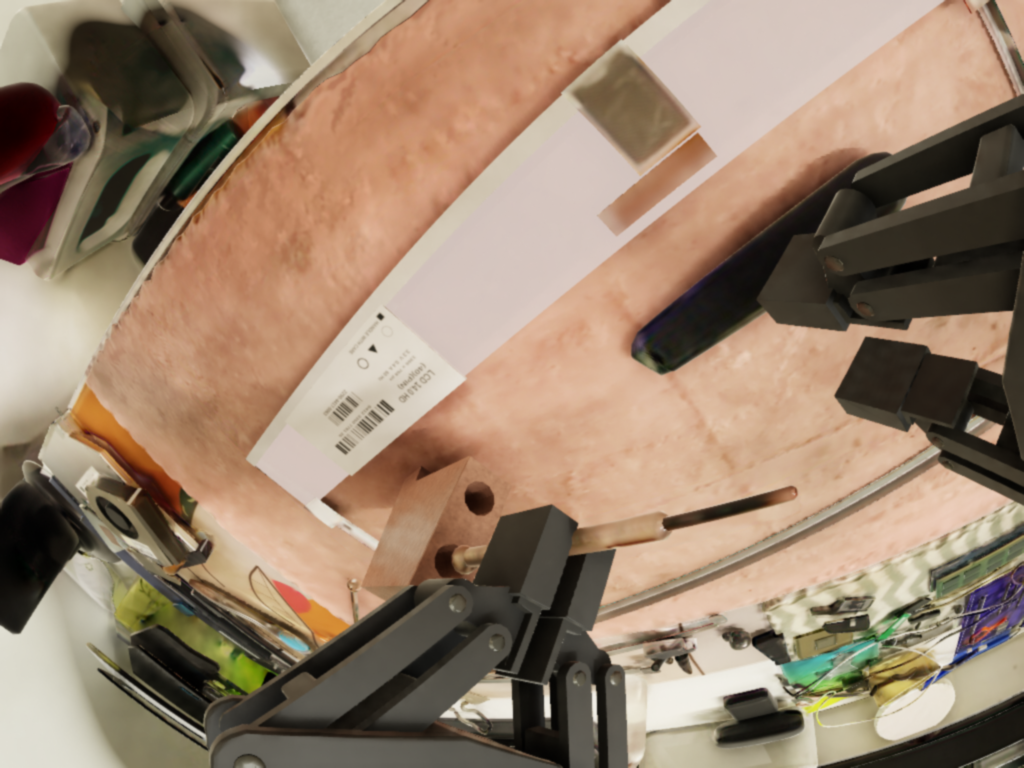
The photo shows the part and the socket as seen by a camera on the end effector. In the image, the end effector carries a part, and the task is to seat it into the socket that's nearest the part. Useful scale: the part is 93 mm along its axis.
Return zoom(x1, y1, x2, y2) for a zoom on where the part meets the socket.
zoom(380, 520, 490, 630)
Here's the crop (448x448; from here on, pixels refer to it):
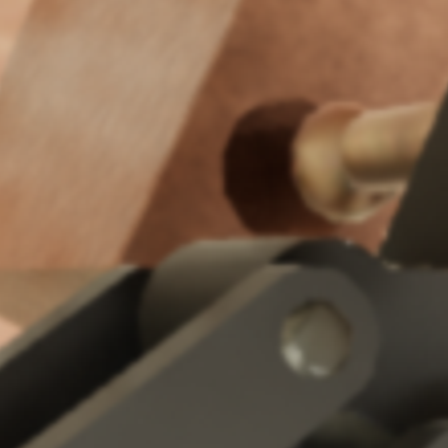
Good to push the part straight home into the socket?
Not yet. Shift the part 3 mm away from the camera. Then push it straight in.
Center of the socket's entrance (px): (290, 172)
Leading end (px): (337, 162)
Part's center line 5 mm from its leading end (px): (375, 158)
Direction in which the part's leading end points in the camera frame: [-0.58, 0.35, 0.73]
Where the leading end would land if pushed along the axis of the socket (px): (253, 174)
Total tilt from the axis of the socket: 1 degree
